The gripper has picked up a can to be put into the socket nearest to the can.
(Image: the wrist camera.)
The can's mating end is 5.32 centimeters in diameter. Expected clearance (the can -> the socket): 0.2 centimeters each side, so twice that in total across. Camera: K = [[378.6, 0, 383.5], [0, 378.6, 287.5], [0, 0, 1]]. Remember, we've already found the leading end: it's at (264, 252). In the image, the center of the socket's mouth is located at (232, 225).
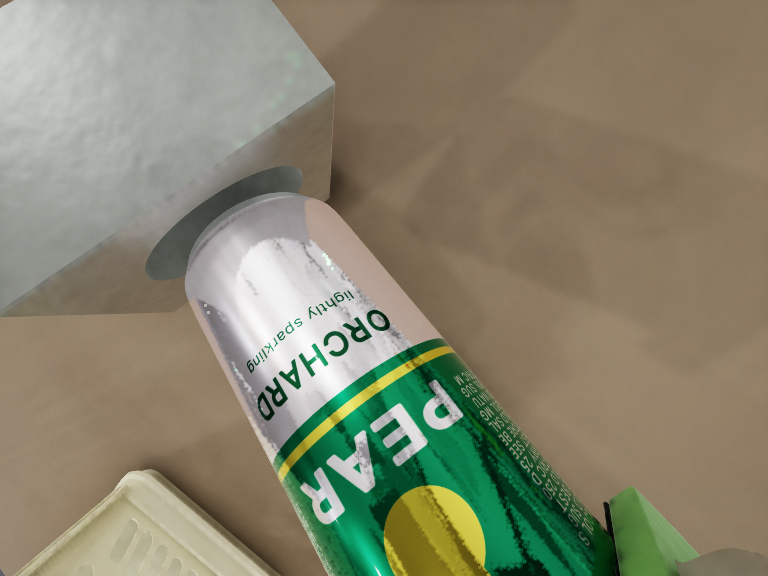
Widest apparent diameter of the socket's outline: 186 px
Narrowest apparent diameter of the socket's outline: 58 px
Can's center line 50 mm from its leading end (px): (347, 374)
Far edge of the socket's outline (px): (246, 242)
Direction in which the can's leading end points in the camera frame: [-0.58, -0.71, 0.40]
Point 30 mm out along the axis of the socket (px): (290, 298)
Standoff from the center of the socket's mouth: 13 mm
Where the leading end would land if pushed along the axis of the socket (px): (238, 220)
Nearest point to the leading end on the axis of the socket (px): (257, 257)
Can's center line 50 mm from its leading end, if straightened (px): (359, 370)

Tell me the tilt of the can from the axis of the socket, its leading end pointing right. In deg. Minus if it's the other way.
4

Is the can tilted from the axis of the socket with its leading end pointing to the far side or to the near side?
Far side

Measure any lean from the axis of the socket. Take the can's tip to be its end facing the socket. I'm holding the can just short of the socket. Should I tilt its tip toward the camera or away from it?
Toward the camera.

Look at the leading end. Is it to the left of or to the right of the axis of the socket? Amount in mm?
Right, 3 mm
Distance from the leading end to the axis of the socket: 3 mm
